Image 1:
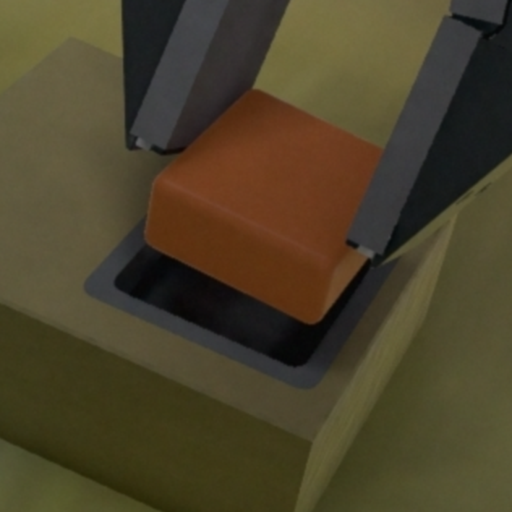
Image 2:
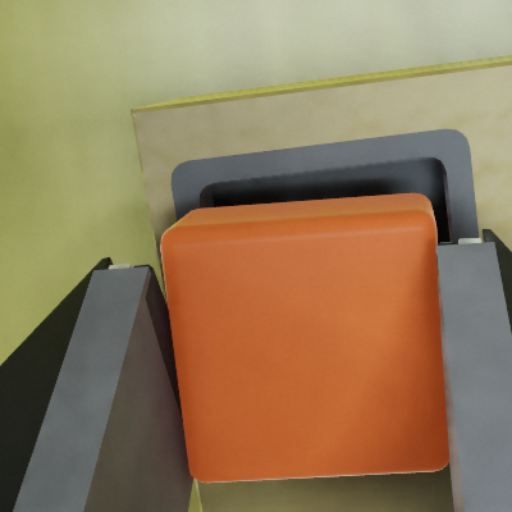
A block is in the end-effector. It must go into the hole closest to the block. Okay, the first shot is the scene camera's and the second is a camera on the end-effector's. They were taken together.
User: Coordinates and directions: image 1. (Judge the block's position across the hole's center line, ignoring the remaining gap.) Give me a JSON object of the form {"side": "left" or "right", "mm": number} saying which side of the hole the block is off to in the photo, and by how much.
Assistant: {"side": "right", "mm": 2.3}

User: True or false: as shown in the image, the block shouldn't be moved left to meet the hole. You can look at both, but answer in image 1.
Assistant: False

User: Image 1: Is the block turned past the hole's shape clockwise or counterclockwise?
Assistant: clockwise

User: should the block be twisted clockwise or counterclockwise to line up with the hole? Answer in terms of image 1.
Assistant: counterclockwise
